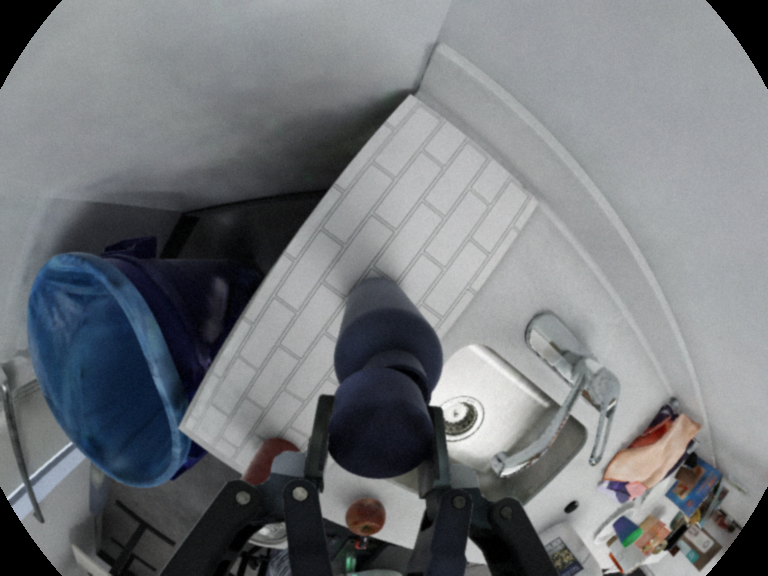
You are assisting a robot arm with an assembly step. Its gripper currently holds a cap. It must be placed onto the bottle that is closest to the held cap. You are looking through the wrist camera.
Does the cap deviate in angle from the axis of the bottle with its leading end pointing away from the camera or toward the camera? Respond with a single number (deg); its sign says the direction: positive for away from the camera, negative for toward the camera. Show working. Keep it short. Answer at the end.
Leading end at [378, 407]
20 mm back along its center line: [379, 432]
If it were straight, that would be at [380, 432]
The difference has a component of 0.5 px away from the camera
At about 1.91 px/mm, that's 0.5 / 1.91 = 0.3 mm
Its rear end leans asin(0.3 / 20) = 1° that way, so its leading end points toward the camera
Final answer: -1
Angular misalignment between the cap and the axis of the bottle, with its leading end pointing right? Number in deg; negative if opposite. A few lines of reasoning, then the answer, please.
Leading end at [378, 407]
20 mm back along its center line: [379, 432]
If it were straight, that would be at [380, 432]
The difference has a component of 0.9 px left
At about 2.47 px/mm, that's 0.9 / 2.47 = 0.4 mm
Its rear end leans asin(0.4 / 20) = 1° that way, so its leading end points right
Final answer: 1
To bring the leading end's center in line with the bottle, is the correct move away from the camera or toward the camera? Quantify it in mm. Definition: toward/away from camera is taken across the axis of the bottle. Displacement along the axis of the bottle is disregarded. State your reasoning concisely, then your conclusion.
Leading end at [378, 407], bottle at [396, 396]
Gap along the axis ≈ 13.3 mm
Pushed straight on, it lands at [376, 393]
Its miss has a component of 6.3 px toward the camera
Scale that way ≈ 1.68 px/mm
Offset = 6.3 / 1.68 = 3.8 mm
Final answer: Away, 3.8 mm
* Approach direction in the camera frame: [-0.07, -0.15, 0.99]
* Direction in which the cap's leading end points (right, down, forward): [-0.05, -0.17, 0.98]
